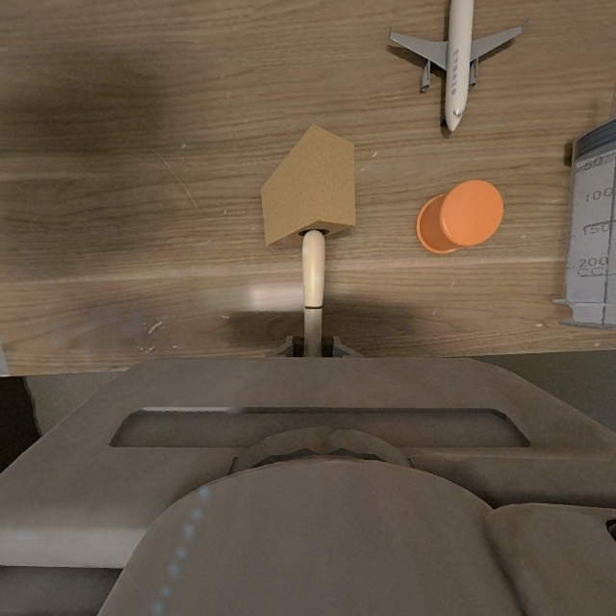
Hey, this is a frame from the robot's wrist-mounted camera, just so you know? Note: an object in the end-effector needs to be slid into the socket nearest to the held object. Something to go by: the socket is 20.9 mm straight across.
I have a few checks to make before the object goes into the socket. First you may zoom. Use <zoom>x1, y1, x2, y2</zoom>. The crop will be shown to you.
<zoom>260, 190, 380, 310</zoom>
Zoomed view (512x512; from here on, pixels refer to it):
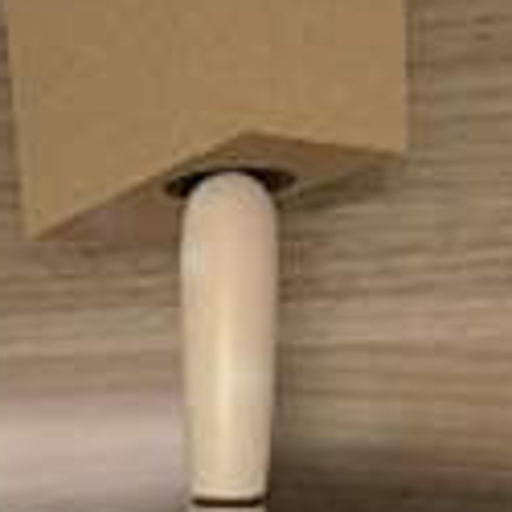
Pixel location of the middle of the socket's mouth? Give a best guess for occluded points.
(229, 185)
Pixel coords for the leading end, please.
(230, 174)
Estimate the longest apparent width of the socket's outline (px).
112 px
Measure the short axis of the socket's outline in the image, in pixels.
27 px
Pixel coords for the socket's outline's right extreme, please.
(285, 181)
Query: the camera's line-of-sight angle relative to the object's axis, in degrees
78 degrees
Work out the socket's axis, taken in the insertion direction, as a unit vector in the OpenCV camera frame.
[-0.06, -0.99, -0.15]
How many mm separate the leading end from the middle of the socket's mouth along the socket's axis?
1.6 mm
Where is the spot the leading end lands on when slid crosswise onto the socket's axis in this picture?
(229, 194)
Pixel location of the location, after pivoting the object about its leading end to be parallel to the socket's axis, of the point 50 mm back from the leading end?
(246, 467)
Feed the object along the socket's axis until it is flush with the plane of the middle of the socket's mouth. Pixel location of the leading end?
(230, 164)
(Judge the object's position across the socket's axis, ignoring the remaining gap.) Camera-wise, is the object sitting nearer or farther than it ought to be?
nearer
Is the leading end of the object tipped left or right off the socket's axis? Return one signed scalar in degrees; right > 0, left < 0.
4
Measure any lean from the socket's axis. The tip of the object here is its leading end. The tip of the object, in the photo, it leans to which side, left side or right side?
right
